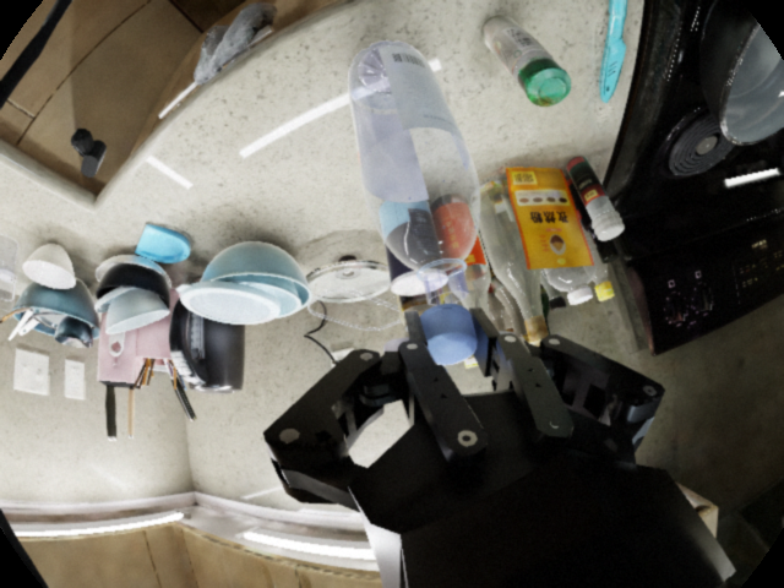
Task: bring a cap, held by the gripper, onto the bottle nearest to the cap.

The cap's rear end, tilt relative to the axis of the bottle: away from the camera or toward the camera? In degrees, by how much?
toward, 26°
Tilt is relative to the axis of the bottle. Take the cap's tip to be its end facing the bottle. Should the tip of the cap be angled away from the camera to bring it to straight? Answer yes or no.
no
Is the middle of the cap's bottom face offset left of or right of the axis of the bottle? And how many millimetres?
left, 5 mm
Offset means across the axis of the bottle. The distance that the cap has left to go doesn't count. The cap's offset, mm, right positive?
-5 mm
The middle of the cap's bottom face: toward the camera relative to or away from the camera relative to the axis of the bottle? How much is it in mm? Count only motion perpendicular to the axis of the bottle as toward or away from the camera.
Can't tell exactly from this view: probably between 10 mm toward and 0 mm. I'd look again from closer, or from another side.
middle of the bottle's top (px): [448, 298]
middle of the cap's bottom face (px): [444, 322]
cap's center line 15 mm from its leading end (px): [448, 344]
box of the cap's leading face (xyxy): [416, 303, 471, 339]
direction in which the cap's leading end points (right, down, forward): [-0.04, -0.69, 0.72]
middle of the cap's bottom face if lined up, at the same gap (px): [453, 323]
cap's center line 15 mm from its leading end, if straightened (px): [449, 349]
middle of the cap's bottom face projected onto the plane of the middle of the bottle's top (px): [438, 296]
